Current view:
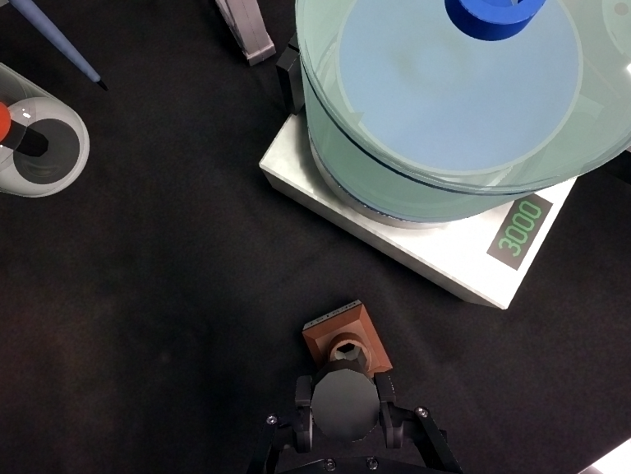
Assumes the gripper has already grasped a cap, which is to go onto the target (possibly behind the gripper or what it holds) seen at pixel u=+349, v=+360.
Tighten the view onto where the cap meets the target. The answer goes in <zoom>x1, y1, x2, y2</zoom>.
<zoom>260, 284, 450, 474</zoom>
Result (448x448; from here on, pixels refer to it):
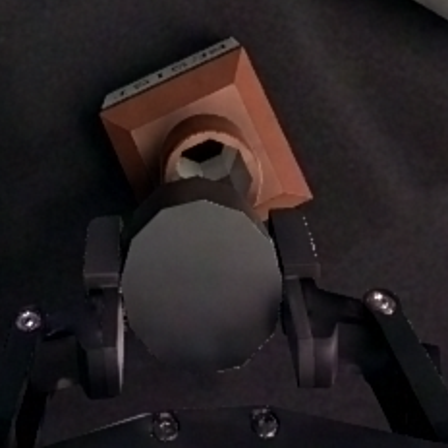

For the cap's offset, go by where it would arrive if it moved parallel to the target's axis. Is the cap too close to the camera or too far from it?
Too far

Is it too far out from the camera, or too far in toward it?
Too far out from the camera, 14 mm.

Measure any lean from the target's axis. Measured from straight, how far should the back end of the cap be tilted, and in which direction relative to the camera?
3°, away from the camera

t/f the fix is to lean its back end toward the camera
false

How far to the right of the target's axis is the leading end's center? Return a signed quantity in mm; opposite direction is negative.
-7

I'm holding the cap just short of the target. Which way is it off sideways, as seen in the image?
Left.

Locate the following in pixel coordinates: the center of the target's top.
(211, 180)

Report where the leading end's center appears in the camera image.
(196, 251)

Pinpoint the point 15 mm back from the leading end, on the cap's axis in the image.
(199, 274)

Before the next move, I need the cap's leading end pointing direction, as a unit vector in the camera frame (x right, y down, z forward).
[0.04, 0.16, 0.99]

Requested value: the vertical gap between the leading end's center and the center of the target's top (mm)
6

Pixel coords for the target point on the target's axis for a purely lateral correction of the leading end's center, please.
(213, 187)
